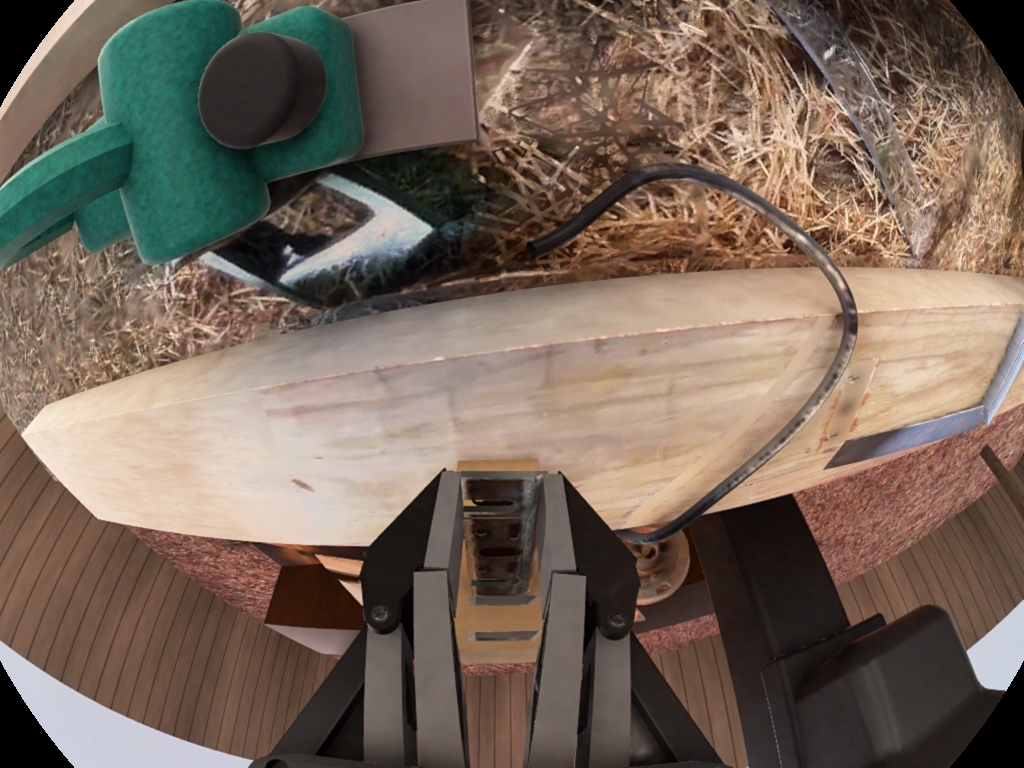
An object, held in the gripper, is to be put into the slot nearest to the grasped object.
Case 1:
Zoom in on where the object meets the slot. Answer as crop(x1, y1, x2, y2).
crop(400, 480, 570, 650)
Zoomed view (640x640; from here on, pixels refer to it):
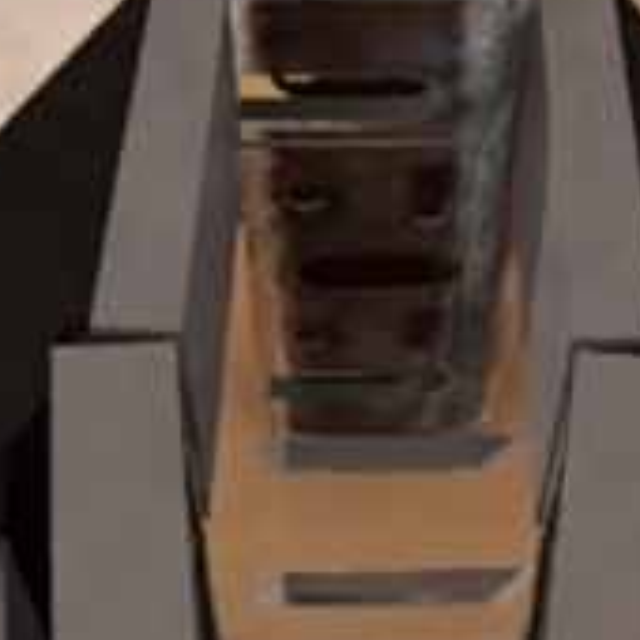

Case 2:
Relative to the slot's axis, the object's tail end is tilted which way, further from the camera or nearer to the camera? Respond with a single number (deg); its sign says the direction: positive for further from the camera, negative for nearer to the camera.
3.3

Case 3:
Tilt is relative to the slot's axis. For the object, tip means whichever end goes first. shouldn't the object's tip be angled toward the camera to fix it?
no

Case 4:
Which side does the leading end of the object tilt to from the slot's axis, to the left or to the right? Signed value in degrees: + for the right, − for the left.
-3.3

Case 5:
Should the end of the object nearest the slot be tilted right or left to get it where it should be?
right

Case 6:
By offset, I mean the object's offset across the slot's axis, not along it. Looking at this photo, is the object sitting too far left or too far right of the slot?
It's sitting too far left.

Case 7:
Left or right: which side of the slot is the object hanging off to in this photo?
left

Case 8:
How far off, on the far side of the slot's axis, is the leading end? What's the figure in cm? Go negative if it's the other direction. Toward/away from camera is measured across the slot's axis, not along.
0.3

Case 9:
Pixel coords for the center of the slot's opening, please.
[400, 454]

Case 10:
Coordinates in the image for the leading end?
[382, 428]

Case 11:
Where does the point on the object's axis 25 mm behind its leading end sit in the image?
[385, 328]

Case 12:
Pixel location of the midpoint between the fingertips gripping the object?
[381, 94]

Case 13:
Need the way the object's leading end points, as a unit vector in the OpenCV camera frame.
[-0.03, 0.83, 0.56]

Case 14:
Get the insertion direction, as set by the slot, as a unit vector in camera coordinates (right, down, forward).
[0.02, 0.79, 0.61]

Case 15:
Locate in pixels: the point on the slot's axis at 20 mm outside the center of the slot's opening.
[395, 389]

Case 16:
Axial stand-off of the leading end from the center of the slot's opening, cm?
0.1 cm

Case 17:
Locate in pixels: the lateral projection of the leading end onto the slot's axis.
[400, 450]

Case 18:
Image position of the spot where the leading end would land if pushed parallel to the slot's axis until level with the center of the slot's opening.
[382, 432]

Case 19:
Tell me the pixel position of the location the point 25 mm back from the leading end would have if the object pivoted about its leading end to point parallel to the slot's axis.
[373, 341]

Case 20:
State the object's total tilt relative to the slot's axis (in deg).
4.7 degrees
